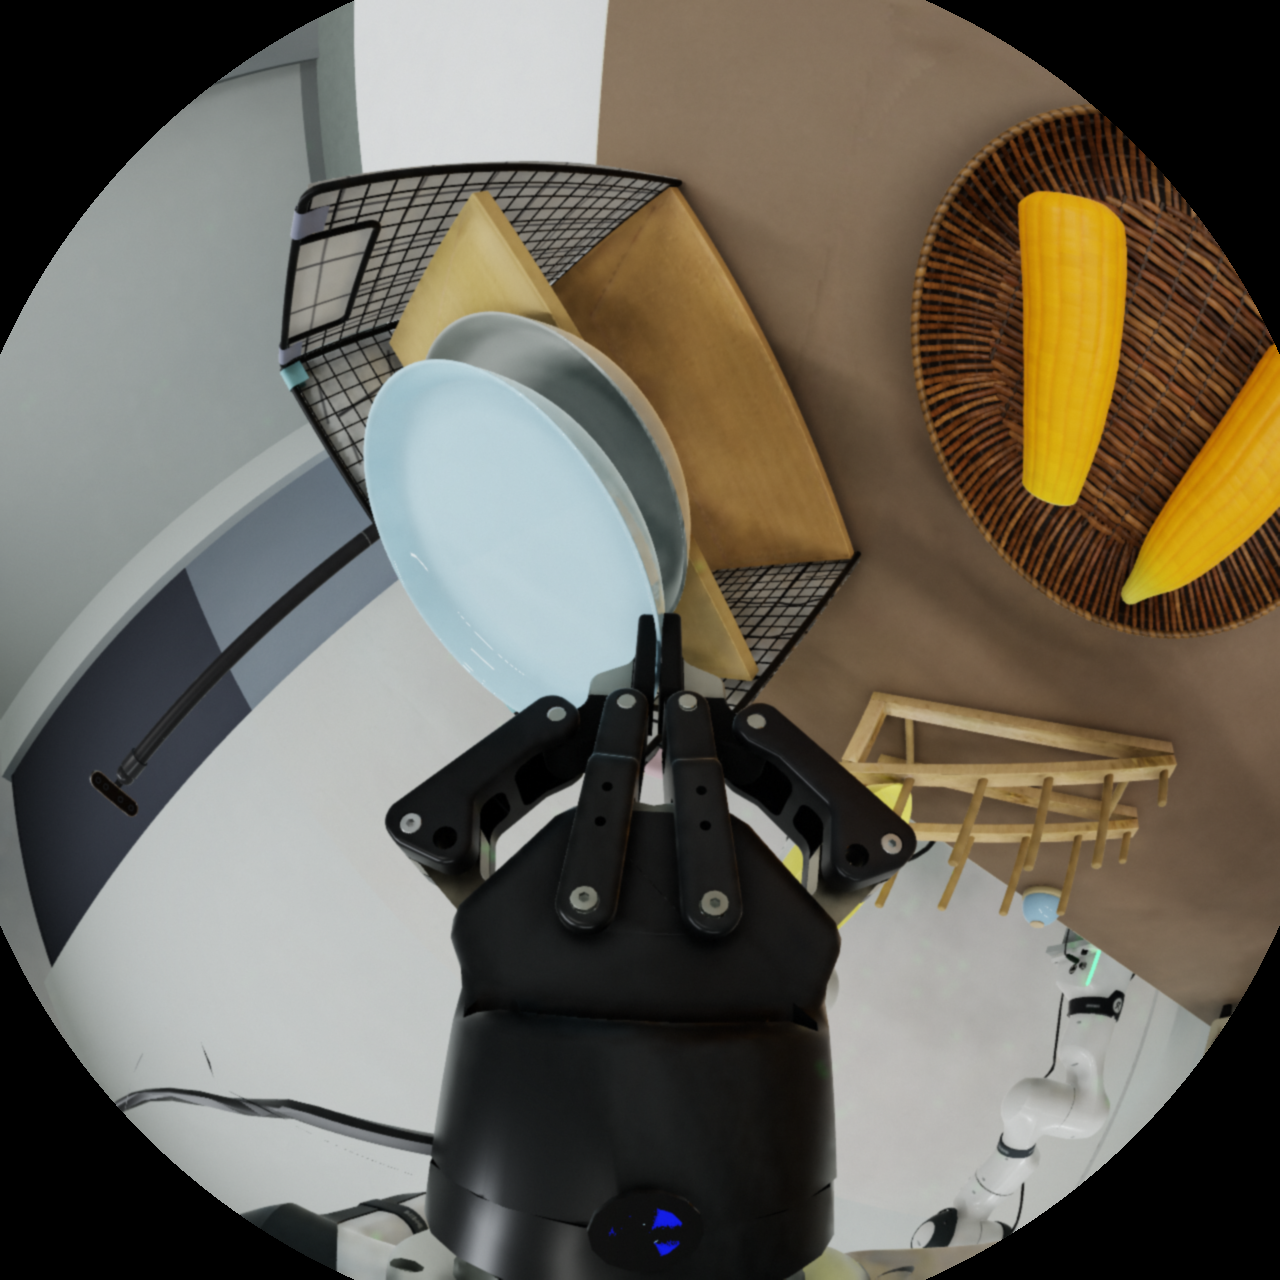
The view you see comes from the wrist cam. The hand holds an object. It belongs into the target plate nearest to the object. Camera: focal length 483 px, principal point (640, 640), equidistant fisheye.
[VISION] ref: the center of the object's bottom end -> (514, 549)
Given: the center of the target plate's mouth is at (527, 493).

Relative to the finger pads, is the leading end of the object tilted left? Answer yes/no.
no
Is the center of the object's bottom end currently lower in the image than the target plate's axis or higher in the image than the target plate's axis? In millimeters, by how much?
17.9 mm lower
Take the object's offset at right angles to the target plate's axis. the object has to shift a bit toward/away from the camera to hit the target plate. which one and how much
away, 8.9 mm
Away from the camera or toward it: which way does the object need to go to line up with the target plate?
away
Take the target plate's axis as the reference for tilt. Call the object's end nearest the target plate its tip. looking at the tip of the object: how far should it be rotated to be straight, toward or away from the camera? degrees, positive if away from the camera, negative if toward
-7°
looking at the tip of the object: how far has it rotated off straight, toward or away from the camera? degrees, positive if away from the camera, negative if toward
+7°
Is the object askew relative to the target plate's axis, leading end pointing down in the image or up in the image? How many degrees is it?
4 degrees down
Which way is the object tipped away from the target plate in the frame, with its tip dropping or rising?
dropping
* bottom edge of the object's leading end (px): (607, 689)
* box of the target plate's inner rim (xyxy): [421, 316, 681, 636]
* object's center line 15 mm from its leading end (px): (490, 566)
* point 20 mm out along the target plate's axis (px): (497, 515)
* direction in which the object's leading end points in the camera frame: [0.56, -0.57, 0.60]
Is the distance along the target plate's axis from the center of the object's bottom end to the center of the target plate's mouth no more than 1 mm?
no
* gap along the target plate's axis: 27.5 mm
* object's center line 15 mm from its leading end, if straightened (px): (490, 568)
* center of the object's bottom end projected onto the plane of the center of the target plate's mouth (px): (556, 518)
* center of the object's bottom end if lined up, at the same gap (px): (485, 523)
